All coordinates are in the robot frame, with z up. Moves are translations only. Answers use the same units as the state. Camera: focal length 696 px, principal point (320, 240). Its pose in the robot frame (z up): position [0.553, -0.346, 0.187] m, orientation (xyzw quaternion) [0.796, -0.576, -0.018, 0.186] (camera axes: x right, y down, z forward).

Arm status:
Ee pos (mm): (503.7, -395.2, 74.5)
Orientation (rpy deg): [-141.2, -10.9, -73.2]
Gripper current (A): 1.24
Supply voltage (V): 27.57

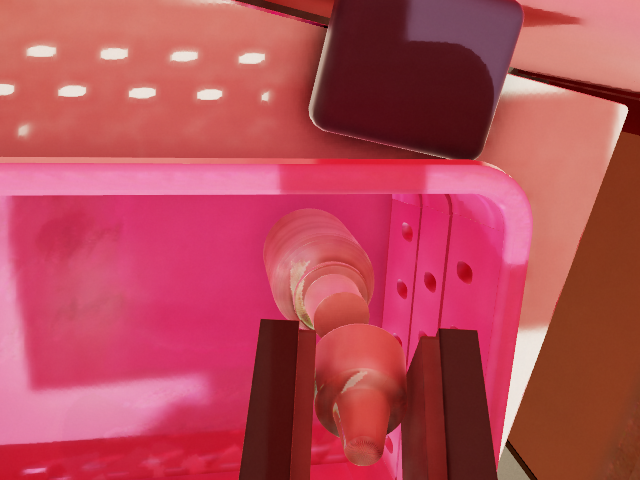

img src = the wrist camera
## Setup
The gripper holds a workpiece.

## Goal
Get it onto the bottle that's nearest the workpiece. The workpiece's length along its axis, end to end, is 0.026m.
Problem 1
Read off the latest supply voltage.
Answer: 27.57 V
